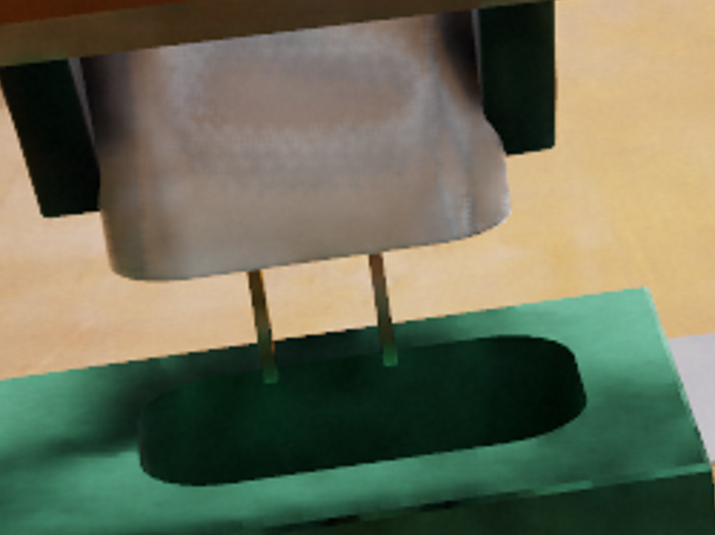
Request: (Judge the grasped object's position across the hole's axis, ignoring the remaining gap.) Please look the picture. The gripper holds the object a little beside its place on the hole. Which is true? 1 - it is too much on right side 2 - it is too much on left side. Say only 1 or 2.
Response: 2
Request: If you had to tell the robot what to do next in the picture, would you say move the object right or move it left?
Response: I'd say move it right.
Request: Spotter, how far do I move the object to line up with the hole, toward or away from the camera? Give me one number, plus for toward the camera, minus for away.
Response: +10 mm
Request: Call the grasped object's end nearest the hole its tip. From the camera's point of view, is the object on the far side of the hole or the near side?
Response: The far side
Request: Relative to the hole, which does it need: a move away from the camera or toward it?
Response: toward
